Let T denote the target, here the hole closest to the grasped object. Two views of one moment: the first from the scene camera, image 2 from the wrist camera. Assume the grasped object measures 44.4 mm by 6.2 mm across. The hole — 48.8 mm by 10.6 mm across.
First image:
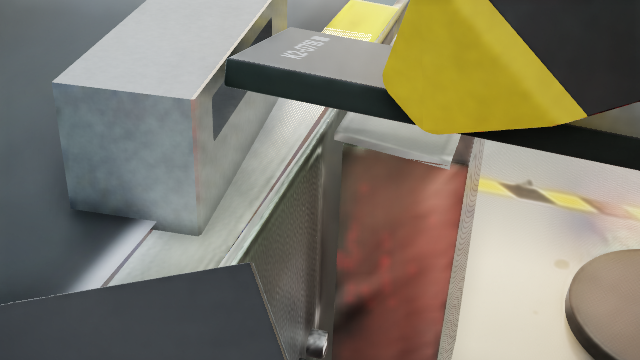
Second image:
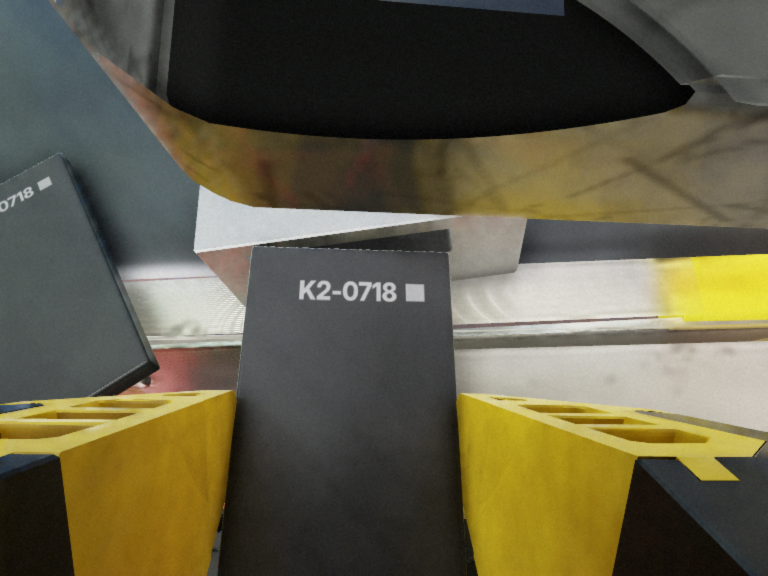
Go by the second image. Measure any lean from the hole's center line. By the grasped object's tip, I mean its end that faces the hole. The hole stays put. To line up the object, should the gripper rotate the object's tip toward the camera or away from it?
Rotate the tip 3° away from the camera.
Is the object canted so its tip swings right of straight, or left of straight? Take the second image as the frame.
Right
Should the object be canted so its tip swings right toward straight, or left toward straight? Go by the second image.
Left
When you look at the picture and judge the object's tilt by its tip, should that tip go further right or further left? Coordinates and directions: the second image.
The tip should go further left.
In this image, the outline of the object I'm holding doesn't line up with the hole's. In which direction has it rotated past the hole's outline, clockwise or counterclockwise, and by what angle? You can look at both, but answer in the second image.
Clockwise, 12°.
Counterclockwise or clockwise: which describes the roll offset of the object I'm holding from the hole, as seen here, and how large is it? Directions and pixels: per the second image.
Clockwise, 12°.
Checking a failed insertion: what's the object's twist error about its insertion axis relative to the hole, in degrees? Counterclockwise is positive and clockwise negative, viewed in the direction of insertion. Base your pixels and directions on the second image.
-12°
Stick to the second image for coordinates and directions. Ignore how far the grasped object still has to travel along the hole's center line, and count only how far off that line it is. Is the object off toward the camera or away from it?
toward
